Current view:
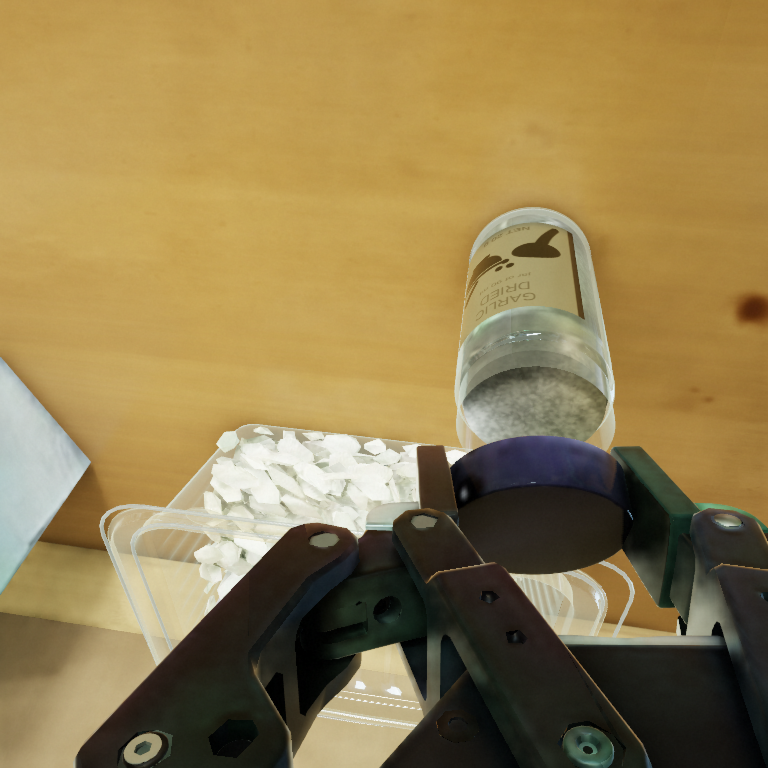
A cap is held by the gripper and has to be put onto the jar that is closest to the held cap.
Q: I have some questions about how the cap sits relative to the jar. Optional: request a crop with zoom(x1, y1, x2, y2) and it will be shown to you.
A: zoom(340, 260, 670, 590)
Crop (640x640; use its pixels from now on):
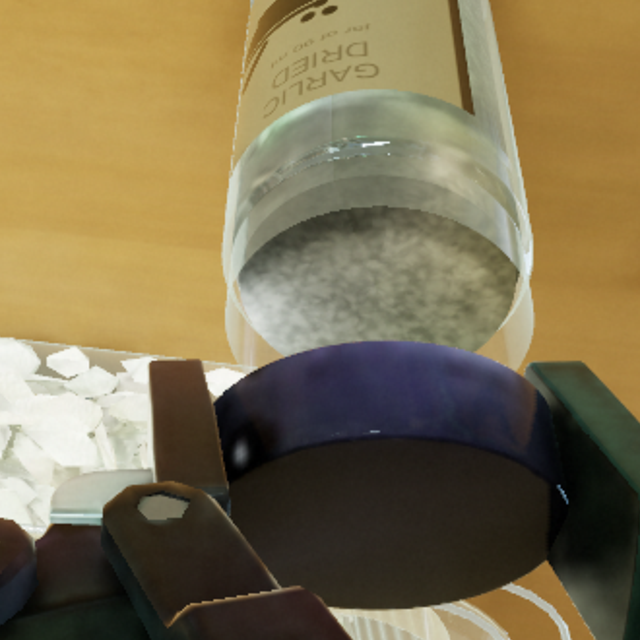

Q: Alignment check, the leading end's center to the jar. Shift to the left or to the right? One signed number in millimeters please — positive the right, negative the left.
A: 1

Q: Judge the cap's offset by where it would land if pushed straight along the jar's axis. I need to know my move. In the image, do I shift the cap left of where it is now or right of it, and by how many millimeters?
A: Right of it, 1 mm

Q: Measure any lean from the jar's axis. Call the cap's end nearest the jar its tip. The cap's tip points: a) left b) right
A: a

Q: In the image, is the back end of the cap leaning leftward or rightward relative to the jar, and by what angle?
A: Rightward, 3°

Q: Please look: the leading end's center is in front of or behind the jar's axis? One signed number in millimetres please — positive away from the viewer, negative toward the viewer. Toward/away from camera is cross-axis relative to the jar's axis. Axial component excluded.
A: 10

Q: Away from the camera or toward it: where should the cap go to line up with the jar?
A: Toward it

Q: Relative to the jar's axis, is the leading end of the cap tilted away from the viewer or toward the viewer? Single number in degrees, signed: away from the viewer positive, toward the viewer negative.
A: -11

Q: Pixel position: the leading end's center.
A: (372, 442)

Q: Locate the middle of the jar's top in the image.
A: (374, 285)

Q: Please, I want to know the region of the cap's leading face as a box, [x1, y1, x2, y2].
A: [198, 338, 554, 526]

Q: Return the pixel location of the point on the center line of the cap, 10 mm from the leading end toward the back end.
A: (378, 511)

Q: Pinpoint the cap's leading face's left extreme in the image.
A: (199, 448)

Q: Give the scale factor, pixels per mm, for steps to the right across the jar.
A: 7.6

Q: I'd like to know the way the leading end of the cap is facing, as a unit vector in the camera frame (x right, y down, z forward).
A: [0.07, -0.76, 0.65]

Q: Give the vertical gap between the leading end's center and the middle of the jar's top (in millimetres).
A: 19

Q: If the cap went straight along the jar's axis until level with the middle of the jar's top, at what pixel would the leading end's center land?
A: (370, 340)

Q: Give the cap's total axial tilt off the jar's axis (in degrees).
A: 12

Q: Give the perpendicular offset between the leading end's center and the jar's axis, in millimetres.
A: 10
